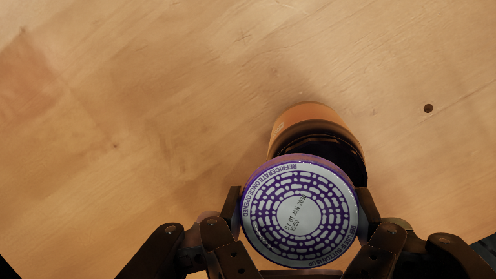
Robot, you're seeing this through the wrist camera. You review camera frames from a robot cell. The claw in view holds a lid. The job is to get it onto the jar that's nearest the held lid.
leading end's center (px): [298, 209]
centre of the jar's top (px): [318, 185]
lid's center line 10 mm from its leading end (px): [298, 217]
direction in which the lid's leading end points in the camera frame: [0.13, -0.25, 0.96]
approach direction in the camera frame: [0.12, -0.26, 0.96]
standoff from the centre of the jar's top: 23.7 mm
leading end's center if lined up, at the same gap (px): [322, 202]
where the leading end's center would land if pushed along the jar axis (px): [297, 191]

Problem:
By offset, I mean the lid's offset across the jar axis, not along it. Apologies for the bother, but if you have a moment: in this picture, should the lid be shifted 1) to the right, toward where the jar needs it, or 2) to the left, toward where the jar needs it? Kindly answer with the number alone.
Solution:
1

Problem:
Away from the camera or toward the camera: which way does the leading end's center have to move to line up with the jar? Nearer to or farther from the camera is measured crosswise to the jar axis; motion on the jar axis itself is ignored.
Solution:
toward

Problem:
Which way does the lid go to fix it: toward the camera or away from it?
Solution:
Toward the camera, 2.8 mm.
